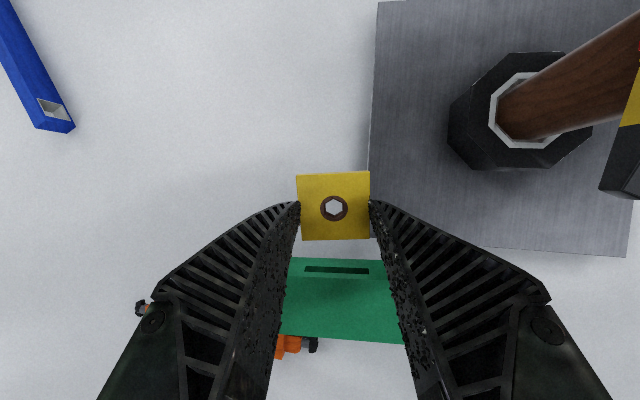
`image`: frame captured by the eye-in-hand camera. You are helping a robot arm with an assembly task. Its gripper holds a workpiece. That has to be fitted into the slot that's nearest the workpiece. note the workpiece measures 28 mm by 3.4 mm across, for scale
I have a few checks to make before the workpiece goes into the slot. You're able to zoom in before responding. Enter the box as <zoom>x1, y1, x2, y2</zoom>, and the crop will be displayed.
<zoom>280, 170, 430, 320</zoom>
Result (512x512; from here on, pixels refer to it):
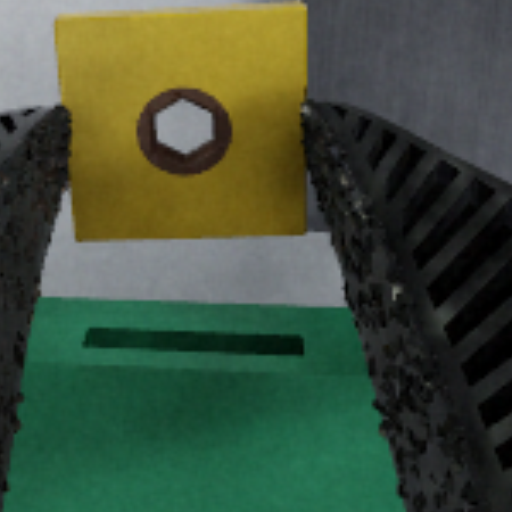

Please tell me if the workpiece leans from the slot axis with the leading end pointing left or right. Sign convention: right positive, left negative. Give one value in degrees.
0

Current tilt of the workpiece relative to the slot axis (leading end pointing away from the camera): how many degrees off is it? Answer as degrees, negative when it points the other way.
-3

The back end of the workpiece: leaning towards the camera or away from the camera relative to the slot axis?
Away

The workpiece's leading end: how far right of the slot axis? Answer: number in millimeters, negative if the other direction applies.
0.2

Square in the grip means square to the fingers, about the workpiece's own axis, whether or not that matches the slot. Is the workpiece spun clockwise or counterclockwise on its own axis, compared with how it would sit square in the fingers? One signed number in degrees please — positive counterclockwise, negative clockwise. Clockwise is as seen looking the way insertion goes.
1

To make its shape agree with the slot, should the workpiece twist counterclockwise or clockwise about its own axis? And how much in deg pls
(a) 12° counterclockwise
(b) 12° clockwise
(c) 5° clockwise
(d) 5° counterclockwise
c
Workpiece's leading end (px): (189, 233)
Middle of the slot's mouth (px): (191, 341)
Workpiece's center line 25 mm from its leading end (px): (179, 36)
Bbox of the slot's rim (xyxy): [81, 327, 304, 356]
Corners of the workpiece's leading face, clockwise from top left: (77, 229), (302, 223), (306, 236), (74, 243)
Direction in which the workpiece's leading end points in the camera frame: [0.06, 0.94, 0.33]
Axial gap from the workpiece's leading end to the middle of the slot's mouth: 16.6 mm
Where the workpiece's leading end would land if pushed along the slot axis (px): (193, 342)
